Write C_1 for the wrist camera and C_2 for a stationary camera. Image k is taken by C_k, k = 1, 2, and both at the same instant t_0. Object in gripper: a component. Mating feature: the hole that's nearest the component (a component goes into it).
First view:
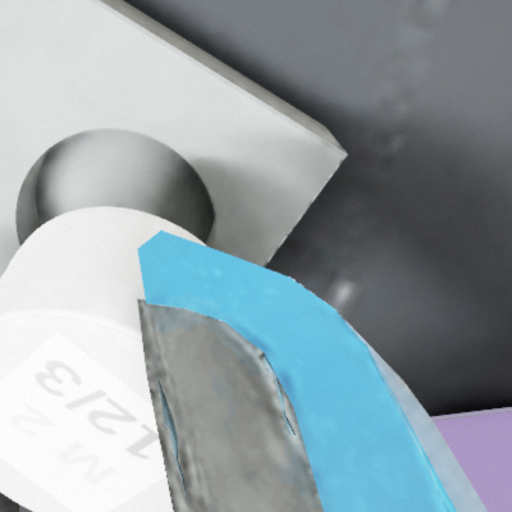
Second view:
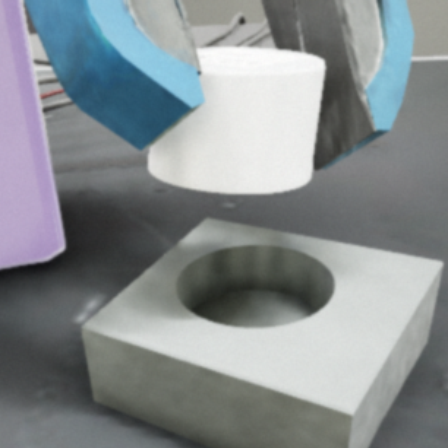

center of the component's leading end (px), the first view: (124, 316)
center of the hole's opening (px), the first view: (114, 229)
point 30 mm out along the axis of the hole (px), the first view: (88, 292)
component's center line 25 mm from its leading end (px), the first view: (80, 424)
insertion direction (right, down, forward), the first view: [0.09, -0.40, 0.91]
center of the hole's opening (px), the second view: (253, 282)
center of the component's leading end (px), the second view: (228, 170)
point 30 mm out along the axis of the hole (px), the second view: (254, 182)
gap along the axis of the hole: 32 mm
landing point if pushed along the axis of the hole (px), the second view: (229, 278)
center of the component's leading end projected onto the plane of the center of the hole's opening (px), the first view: (143, 243)
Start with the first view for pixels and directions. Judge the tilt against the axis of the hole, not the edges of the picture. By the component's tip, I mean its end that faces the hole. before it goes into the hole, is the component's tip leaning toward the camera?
yes
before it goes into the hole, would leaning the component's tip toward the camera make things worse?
yes
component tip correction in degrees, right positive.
-4
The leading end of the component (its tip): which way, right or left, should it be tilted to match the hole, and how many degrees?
Left, 4°
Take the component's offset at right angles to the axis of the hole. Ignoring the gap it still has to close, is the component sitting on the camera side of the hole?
No
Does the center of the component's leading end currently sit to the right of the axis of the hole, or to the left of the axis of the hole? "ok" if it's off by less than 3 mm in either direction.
right
